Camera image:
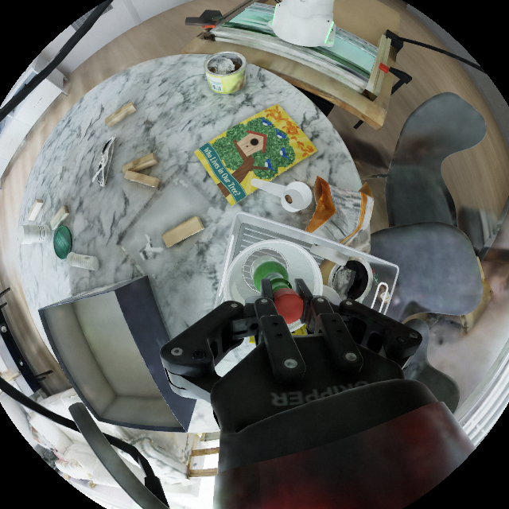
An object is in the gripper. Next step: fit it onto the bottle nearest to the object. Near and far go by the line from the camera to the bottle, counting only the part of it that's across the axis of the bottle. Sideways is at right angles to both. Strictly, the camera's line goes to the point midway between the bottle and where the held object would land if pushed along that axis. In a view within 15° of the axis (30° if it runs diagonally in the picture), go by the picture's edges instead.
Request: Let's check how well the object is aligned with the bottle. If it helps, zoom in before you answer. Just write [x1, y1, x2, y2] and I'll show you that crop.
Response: [240, 260, 340, 360]
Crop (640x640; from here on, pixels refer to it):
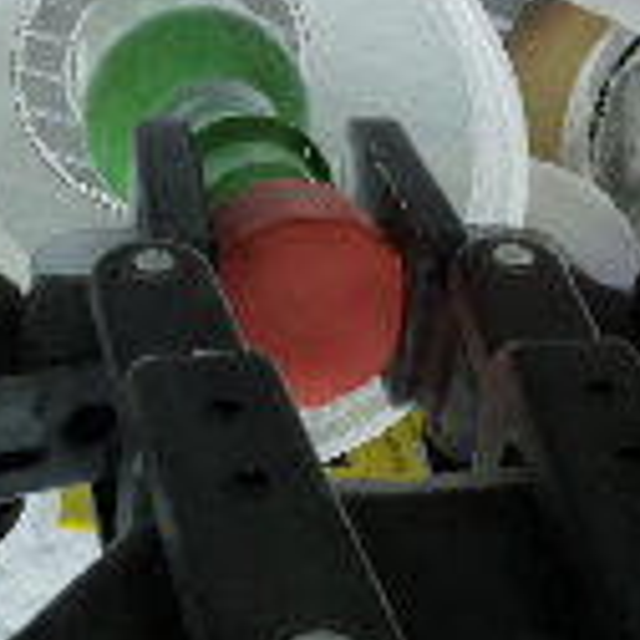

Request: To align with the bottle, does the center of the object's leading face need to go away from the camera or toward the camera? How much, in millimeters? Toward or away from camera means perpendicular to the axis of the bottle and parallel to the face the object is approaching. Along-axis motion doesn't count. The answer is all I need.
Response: away, 5.1 mm

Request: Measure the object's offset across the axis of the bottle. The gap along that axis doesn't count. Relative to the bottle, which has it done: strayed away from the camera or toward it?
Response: toward

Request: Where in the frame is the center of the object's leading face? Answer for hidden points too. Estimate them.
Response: [283, 271]

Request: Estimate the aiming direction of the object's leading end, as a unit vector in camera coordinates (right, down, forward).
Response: [-0.04, -0.13, 0.99]

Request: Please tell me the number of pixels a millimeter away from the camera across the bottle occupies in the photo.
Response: 6.6

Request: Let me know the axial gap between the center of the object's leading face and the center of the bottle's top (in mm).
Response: 32.0 mm

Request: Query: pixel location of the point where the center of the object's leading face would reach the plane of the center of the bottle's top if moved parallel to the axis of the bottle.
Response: [246, 201]

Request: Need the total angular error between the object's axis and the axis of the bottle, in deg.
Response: 3 degrees
